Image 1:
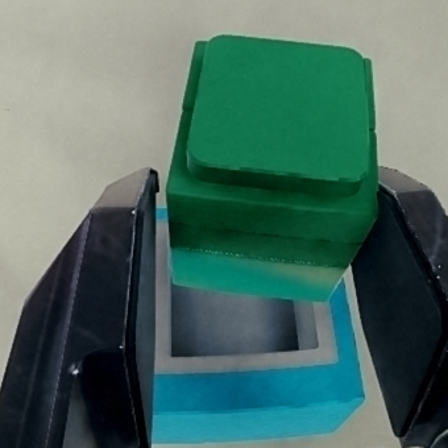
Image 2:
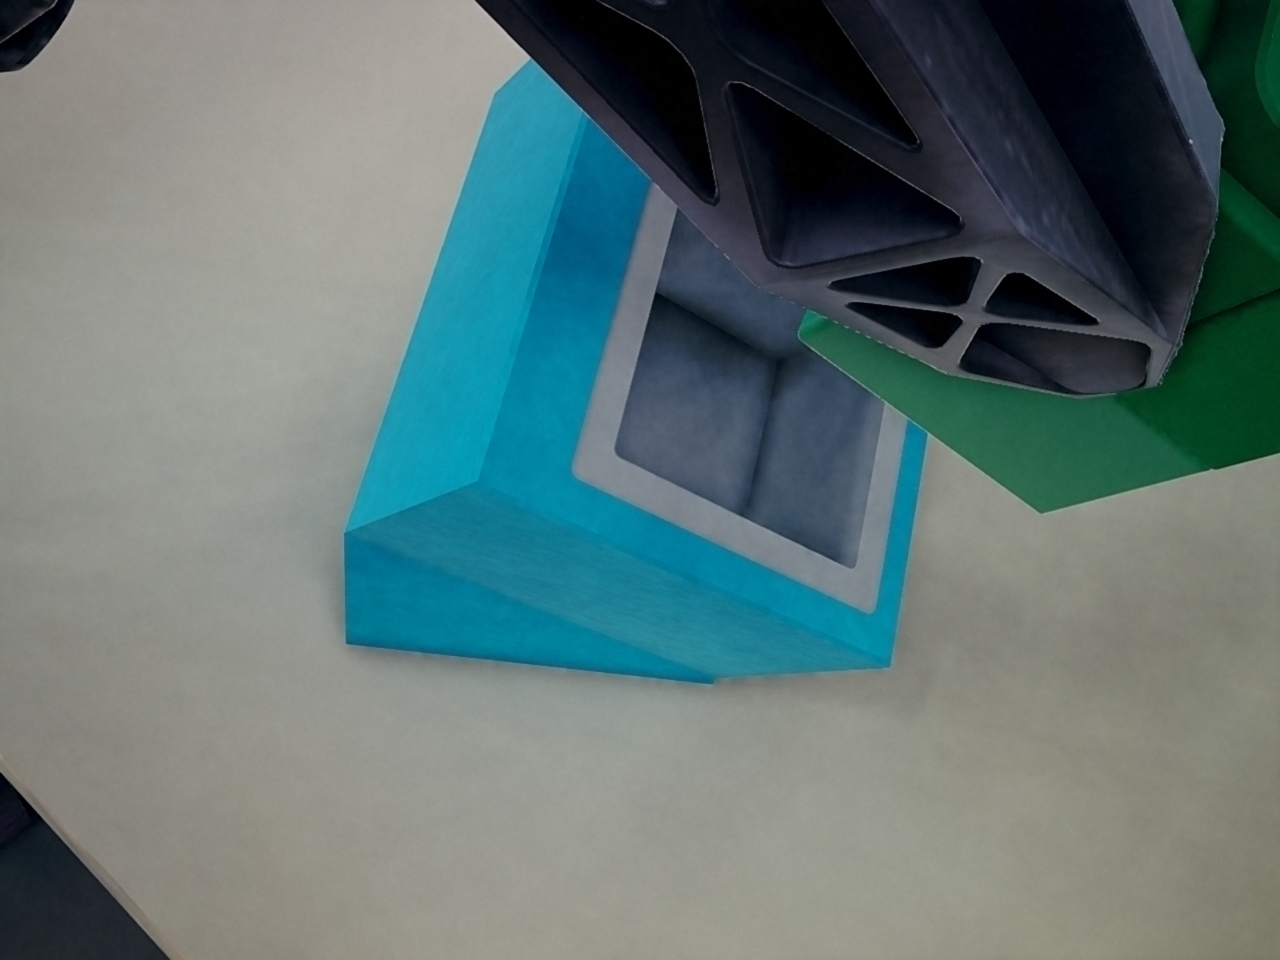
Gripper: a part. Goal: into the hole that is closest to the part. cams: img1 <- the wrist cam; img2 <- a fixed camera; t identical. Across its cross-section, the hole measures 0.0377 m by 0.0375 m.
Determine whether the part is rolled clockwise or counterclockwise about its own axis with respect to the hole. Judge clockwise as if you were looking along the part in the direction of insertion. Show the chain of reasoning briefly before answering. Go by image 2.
Across its leading end, its midline runs from [849, 208] to [1081, 388]
Matched to the hole, that would run from [841, 233] to [1085, 364]
So it's rolled about 11° clockwise
So: clockwise
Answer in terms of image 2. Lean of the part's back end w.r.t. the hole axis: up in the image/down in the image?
up
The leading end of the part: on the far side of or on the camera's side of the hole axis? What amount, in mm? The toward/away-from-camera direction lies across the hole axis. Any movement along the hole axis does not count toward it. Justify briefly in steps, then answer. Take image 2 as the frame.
Image 2: leading end at [969, 302], hole at [771, 376]
Image 1: leading end at [258, 226], hole at [239, 288]
Let g be the gap along the axis, d the offset away from image 2's camera, and s the offset downward in image 2
s ≈ 0.1 mm
In image 2 it looks 20.8 mm out along the axis: 0.68 g + 0.73 d = 20.8
In image 1 it looks 2.2 mm across the axis (right is positive): -0.79 d + 0.61 s = 2.2
Solving: g = 33.5 mm, d = -2.7 mm
So: 2.7 mm to the camera's side
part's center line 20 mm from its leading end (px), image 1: [268, 178]
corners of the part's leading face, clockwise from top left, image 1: [196, 156], [333, 171], [328, 303], [172, 284]
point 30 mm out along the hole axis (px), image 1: [248, 227]
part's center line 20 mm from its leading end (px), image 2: [1133, 219]
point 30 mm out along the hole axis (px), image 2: [959, 305]
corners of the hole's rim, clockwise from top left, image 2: [685, 175], [901, 312], [855, 571], [612, 455]
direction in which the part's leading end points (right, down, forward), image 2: [-0.45, 0.22, 0.86]
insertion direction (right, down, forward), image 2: [-0.55, 0.17, 0.82]
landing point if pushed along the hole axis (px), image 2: [756, 382]
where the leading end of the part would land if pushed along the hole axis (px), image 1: [247, 295]
